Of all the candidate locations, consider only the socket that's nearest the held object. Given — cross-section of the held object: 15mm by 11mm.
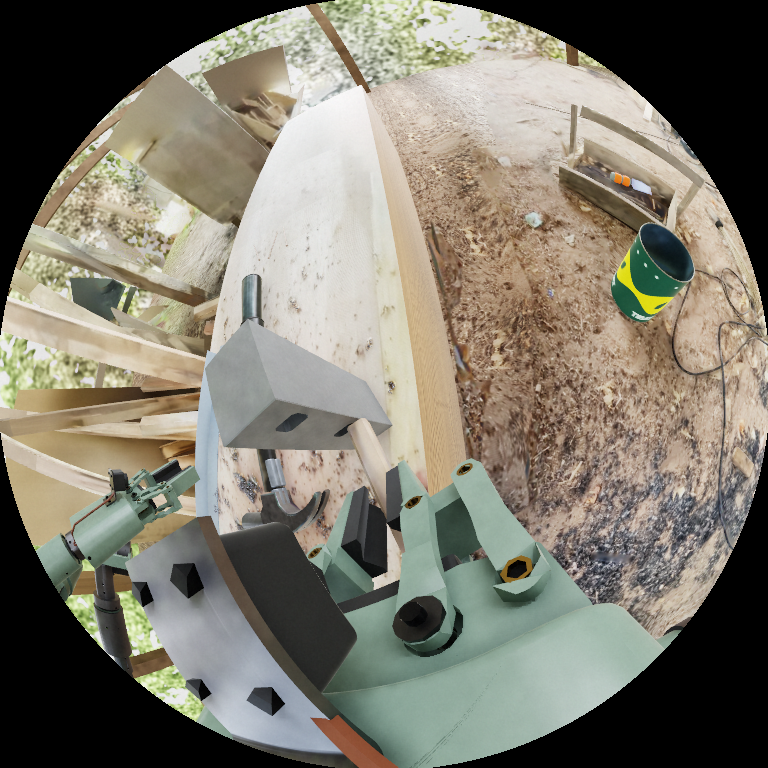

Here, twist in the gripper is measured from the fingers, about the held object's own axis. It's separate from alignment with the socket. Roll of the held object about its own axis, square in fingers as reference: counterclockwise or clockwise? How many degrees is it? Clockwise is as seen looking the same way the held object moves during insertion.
clockwise, 0.4°
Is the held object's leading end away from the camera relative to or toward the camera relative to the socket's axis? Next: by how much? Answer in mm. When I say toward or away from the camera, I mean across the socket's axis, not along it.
Can't tell exactly from this view: probably between 11.0 mm toward and 0.0 mm. I'd look again from closer, or from another side.
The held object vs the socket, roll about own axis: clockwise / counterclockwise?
clockwise
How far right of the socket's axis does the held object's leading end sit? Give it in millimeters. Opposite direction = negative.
9.2
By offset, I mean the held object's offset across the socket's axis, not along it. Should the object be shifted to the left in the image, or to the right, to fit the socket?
It should be shifted to the left.
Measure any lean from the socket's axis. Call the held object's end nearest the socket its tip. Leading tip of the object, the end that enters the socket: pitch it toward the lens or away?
Toward the lens
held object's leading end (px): (358, 426)
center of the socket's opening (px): (345, 430)
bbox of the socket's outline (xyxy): [331, 422, 359, 436]
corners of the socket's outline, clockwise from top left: (331, 436), (350, 422), (359, 424), (341, 436)
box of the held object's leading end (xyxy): [345, 416, 370, 435]
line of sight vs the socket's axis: 72.3°
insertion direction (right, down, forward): [-0.50, -0.78, 0.38]
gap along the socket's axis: 3.3 mm
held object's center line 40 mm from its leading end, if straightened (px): (387, 475)
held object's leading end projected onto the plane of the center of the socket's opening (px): (356, 422)
